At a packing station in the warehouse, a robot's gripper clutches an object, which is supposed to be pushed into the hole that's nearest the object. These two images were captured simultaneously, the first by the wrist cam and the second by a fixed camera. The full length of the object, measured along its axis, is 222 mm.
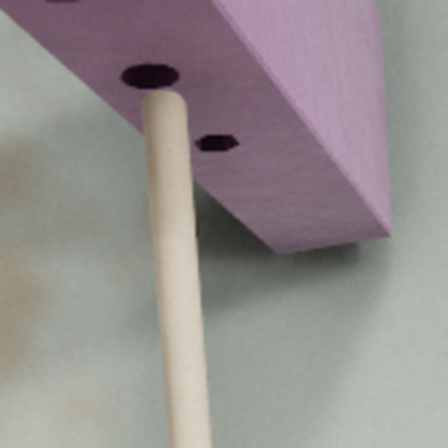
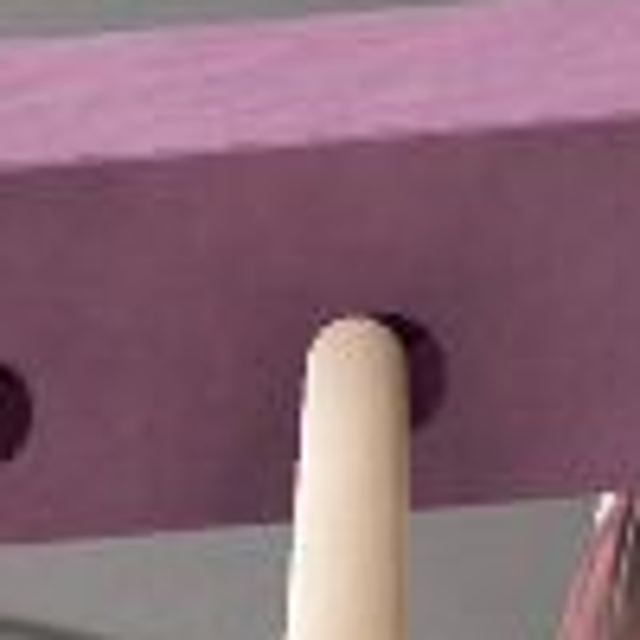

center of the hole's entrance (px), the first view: [150, 76]
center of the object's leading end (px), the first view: [162, 97]
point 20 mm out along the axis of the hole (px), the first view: [171, 301]
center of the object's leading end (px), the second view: [357, 361]
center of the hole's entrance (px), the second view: [384, 377]
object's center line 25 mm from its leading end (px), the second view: [353, 551]
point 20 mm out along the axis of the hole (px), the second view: [391, 526]
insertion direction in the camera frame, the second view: [-0.05, -0.39, 0.92]
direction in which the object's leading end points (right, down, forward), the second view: [-0.04, -0.38, 0.92]
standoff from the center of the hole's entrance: 2.5 mm
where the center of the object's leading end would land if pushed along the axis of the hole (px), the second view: [356, 345]
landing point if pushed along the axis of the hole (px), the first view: [160, 68]
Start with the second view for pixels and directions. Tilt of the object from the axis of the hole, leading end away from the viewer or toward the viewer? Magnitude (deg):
away, 1°
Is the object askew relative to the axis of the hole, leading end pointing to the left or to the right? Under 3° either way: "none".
none
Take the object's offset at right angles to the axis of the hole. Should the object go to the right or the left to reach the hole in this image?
The right
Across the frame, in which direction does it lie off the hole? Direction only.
left
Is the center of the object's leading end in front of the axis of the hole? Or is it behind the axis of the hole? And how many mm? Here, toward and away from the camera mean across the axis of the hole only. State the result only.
in front, 1.4 mm
